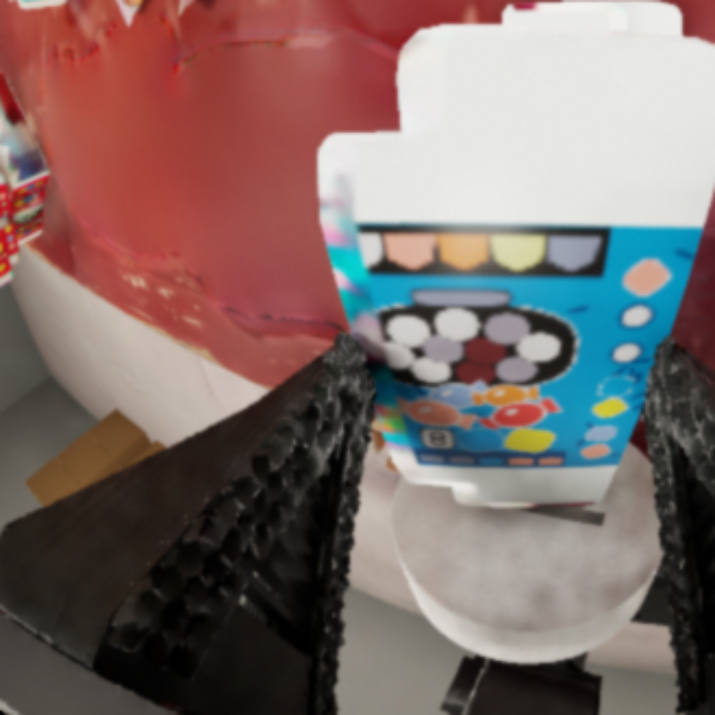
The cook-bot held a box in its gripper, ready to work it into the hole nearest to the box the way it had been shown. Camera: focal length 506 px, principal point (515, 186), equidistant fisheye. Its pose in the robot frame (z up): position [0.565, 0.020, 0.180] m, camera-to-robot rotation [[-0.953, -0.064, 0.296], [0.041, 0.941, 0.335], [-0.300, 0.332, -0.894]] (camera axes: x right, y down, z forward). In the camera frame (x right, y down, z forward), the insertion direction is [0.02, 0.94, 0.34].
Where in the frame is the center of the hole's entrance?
(530, 505)
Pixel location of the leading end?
(529, 502)
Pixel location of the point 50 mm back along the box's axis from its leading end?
(539, 422)
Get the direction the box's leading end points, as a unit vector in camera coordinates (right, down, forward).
[-0.03, 0.85, 0.53]
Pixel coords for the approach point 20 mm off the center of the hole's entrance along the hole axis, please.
(530, 468)
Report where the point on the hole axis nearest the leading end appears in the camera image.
(530, 501)
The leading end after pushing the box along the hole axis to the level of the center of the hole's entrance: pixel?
(529, 507)
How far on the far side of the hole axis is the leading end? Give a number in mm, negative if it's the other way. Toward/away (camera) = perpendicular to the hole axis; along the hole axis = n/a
-0.7
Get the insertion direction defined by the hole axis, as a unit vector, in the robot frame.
[0.02, 1.00, 0.00]
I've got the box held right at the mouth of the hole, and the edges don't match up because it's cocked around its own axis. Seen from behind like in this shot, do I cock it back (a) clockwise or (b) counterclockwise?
a
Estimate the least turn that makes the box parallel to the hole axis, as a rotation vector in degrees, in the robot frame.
[11, 0, 6]
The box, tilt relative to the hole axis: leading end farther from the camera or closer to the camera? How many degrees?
farther, 11.9 degrees
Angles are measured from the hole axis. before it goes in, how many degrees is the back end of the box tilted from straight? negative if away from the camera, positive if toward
+11.9°
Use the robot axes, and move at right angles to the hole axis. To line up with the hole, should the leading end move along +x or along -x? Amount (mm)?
-x, 0.3 mm
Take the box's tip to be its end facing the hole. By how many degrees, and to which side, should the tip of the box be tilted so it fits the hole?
2.8° to the right
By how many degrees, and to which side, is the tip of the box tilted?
2.8° to the left
